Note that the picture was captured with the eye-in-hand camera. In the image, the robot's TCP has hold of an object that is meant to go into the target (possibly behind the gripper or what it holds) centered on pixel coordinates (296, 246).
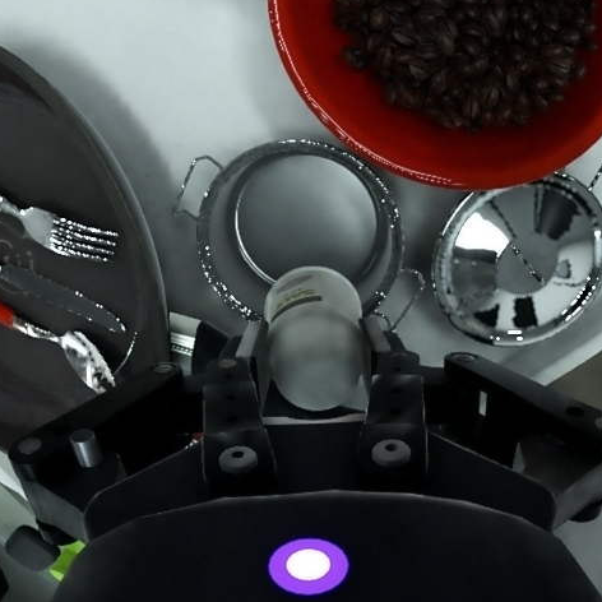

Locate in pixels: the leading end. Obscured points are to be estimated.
(312, 312)

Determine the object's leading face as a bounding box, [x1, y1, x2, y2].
[264, 265, 361, 356]

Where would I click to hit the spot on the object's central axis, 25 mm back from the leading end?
(314, 331)

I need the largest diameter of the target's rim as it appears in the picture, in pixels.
203

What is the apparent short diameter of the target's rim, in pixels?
188

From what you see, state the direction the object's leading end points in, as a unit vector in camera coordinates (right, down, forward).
[-0.08, -0.09, 0.99]

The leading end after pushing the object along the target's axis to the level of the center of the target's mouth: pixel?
(314, 305)

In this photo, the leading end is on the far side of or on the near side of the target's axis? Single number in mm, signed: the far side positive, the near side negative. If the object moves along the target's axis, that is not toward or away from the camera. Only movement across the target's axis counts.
27.1

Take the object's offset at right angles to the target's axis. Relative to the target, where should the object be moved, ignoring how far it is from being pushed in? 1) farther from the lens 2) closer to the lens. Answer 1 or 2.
2

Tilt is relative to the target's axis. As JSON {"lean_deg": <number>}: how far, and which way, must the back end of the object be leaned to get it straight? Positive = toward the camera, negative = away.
{"lean_deg": -12}

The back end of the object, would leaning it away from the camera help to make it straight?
Yes

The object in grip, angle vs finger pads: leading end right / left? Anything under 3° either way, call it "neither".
neither

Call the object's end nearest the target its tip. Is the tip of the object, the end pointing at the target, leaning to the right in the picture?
No

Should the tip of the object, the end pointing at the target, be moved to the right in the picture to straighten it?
Yes

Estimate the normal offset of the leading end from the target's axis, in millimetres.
31.9
